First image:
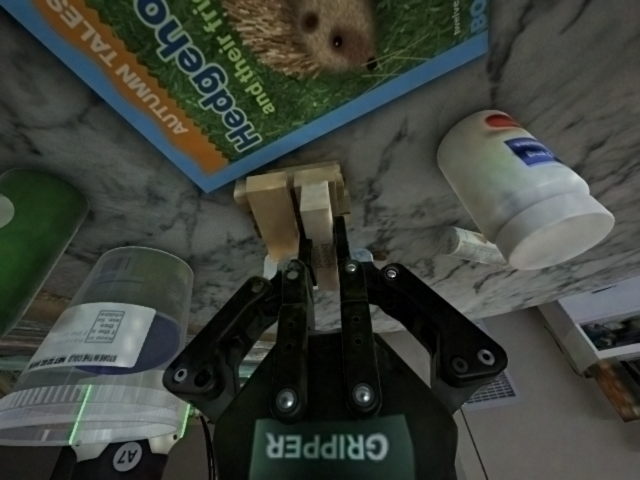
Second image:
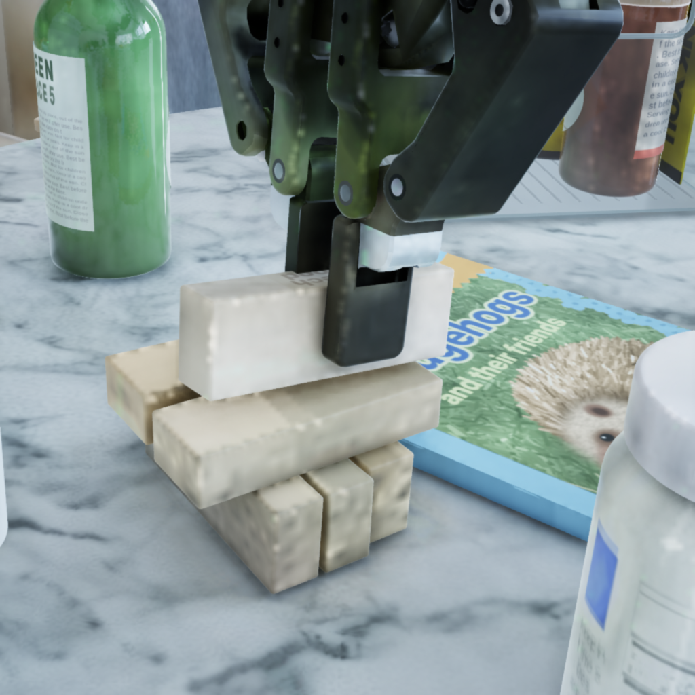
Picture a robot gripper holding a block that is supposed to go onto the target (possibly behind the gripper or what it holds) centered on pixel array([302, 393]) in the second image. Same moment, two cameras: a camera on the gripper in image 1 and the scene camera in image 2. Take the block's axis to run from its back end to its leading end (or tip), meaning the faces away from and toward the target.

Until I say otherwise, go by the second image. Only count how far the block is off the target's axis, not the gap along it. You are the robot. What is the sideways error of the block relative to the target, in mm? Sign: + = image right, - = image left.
+4 mm

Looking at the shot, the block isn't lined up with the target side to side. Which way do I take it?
Left

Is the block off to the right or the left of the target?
It's off to the right.

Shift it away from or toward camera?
Toward

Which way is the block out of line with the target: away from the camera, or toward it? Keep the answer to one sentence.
It is out of line away from the camera.

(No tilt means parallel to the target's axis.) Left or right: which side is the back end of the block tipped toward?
Right

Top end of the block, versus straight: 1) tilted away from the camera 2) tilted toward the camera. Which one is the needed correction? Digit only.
2

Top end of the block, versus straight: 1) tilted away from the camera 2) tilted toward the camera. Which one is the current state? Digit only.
1

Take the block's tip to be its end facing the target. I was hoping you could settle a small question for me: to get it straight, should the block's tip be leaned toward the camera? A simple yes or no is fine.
No
